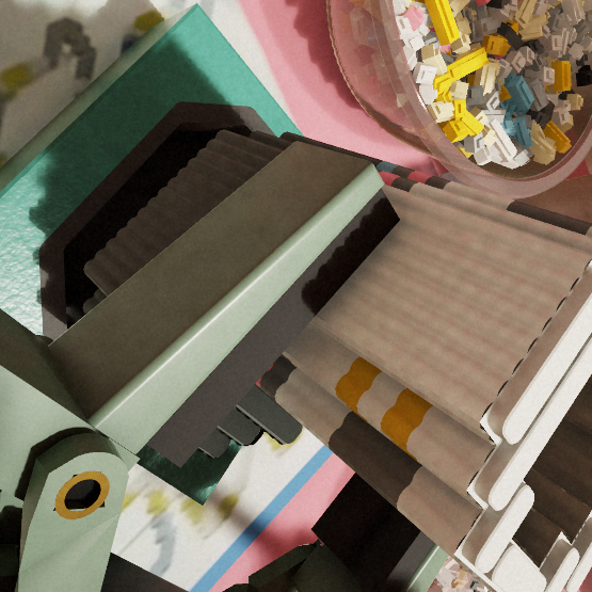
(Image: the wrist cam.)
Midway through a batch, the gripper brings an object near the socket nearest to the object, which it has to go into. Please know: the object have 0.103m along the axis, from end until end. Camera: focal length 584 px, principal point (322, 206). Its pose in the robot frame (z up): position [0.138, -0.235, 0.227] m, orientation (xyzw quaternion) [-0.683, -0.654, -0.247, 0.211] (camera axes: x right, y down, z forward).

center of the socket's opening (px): (204, 255)
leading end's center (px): (229, 269)
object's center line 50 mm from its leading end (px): (339, 346)
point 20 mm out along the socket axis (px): (236, 262)
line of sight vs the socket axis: 27°
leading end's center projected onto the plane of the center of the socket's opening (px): (198, 262)
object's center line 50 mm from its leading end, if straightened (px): (344, 298)
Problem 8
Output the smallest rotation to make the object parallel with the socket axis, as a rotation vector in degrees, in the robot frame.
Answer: [-1, -12, 0]
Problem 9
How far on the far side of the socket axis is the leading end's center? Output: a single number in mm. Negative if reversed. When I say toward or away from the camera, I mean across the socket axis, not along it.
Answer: -1
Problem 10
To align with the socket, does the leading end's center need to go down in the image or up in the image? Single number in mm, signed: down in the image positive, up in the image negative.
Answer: -2
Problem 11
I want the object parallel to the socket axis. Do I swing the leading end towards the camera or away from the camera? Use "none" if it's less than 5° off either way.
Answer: none
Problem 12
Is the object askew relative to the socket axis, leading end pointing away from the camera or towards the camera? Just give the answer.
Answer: towards
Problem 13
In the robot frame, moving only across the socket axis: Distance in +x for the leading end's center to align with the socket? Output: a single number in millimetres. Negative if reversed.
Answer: -2
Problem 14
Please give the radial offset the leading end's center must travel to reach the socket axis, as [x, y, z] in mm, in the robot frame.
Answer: [-1.9, 1.9, 0.0]
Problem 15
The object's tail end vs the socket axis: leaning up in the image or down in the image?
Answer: down
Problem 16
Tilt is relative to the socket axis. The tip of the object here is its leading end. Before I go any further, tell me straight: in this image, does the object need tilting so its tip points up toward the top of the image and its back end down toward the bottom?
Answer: No
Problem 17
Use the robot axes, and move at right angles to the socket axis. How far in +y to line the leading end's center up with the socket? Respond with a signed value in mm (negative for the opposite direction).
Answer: +2
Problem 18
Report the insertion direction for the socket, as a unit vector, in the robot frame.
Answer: [0.00, 0.00, -1.00]
